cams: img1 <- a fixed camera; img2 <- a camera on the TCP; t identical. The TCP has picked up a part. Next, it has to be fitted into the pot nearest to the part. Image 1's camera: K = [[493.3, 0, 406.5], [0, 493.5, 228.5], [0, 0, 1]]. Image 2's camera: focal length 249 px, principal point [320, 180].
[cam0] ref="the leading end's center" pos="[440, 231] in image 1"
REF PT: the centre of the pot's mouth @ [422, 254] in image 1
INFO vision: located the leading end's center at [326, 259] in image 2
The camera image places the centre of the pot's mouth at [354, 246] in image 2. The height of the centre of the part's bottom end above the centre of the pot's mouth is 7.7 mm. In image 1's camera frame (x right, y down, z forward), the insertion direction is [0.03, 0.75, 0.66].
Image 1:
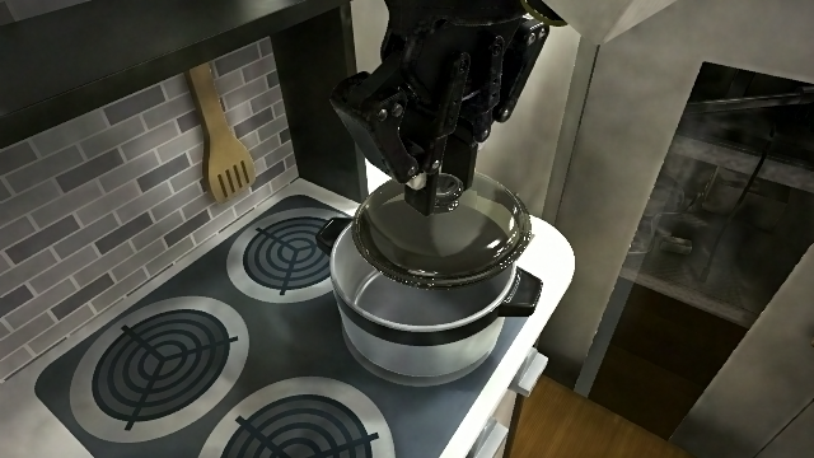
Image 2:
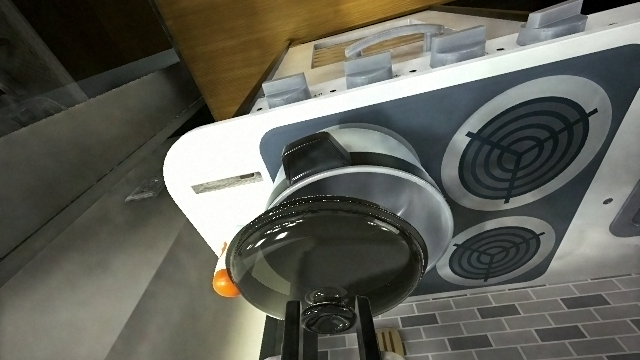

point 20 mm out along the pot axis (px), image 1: [422, 231]
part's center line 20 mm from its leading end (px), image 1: [439, 207]
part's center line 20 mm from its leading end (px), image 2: [327, 289]
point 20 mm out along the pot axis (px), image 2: [358, 274]
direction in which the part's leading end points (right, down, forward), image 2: [-0.01, -0.62, 0.78]
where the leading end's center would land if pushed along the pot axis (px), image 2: [325, 249]
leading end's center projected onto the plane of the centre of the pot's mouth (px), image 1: [440, 239]
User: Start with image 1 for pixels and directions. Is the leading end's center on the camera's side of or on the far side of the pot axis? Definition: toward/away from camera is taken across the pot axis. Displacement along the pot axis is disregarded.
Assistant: far side
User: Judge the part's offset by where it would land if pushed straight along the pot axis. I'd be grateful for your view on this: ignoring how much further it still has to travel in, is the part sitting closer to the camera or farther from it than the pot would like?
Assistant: farther
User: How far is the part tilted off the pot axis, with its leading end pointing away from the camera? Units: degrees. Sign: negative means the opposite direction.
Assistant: -1.3
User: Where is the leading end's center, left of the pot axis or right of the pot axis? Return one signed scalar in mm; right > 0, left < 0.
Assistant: 12.1
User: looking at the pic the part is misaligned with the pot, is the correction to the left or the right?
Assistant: to the left
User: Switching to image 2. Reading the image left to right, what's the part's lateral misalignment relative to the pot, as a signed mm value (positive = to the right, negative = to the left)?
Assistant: -19.1 mm
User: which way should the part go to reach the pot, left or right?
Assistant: right
